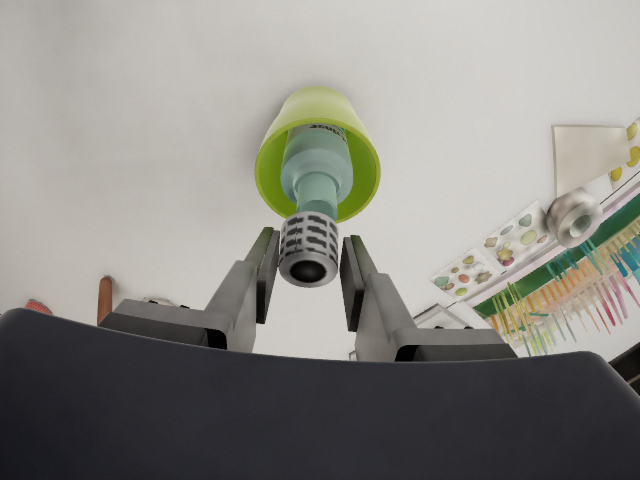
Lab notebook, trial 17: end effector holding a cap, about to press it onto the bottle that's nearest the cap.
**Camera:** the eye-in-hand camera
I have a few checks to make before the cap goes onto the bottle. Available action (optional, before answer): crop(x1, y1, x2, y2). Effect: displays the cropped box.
crop(250, 180, 360, 290)
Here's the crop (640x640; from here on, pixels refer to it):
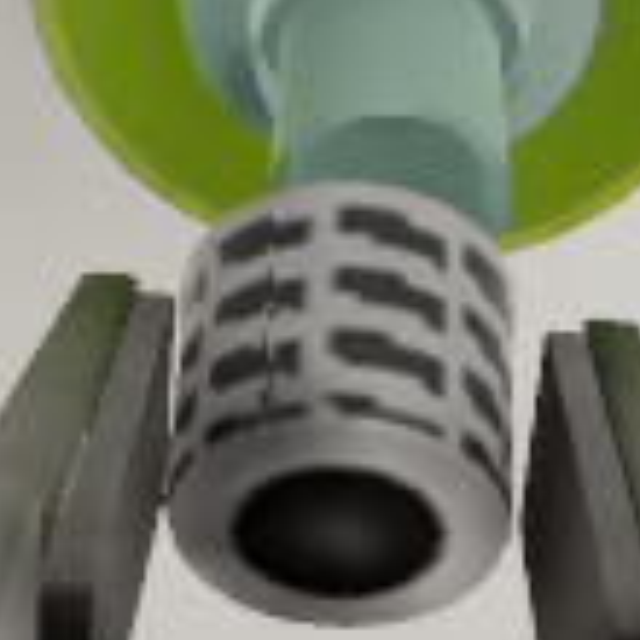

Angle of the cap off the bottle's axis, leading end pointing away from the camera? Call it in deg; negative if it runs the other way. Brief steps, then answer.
If it were straight, the cap would be seen about 41° from end-on
It's seen about 45° from end-on
Its back end leans 45 - 41 = 4° farther from the camera, so its leading end points closer to the camera
So: -4

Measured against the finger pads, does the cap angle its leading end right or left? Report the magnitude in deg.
1° left

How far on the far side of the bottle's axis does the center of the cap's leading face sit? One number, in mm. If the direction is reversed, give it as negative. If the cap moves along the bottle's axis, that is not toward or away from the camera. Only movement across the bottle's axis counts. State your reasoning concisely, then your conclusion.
Leading end at (348, 308), bottle at (389, 200)
Gap along the axis ≈ 8.2 mm
Pushed straight on, it lands at (350, 244)
Its miss has a component of 44.8 px farther from the camera
Scale that way ≈ 9.44 px/mm
Offset = 44.8 / 9.44 = 4.7 mm
So: 4.7
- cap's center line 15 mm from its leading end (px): (341, 449)
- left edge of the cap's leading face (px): (179, 303)
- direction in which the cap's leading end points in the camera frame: [0.02, -0.72, 0.69]
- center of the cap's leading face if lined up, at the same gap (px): (389, 263)
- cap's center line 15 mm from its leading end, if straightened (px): (344, 439)
